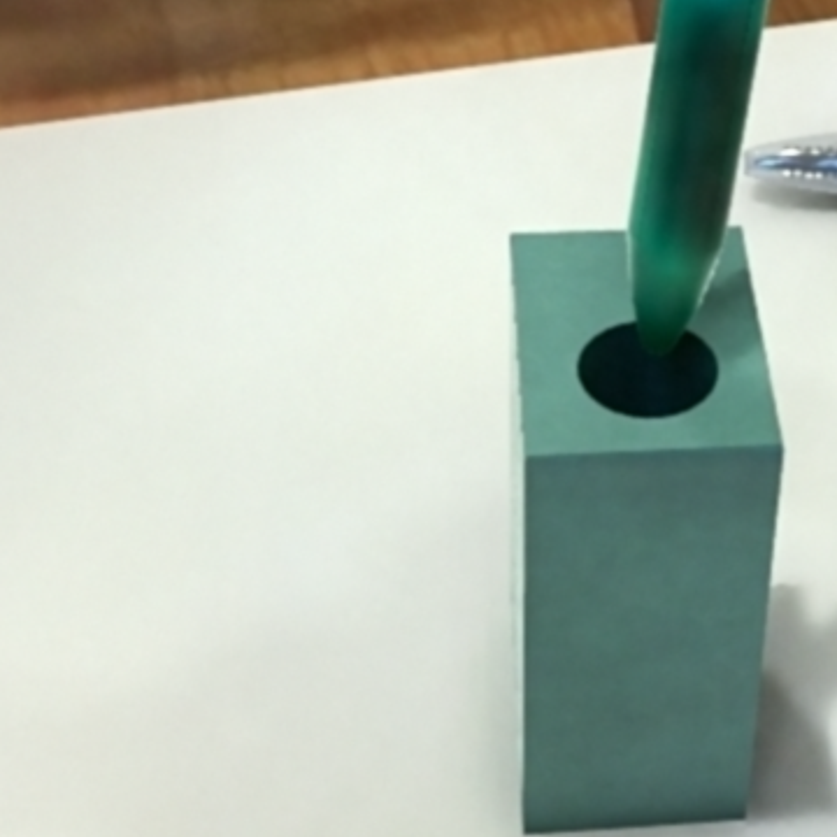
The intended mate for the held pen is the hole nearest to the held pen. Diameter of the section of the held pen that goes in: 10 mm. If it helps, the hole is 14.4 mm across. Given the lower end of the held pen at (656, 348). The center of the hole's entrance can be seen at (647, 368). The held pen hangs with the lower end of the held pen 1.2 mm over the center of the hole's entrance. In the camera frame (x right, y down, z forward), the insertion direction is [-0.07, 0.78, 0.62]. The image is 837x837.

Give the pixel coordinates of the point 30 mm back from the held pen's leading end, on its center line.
(701, 81)
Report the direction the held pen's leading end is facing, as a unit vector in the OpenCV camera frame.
[-0.16, 0.89, 0.42]
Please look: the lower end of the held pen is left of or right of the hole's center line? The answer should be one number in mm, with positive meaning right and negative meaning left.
+0.8
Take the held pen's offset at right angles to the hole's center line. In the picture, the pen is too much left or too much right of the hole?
Too much right
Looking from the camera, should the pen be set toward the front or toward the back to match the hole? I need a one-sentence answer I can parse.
It should be set toward the front.
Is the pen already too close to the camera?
No
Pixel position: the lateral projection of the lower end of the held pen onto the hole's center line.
(648, 360)
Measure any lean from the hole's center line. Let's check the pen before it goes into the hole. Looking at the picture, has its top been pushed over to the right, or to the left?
Right
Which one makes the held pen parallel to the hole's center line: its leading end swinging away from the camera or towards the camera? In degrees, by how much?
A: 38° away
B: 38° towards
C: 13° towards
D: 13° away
D
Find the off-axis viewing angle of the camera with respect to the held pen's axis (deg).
60°
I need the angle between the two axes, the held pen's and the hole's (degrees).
14°
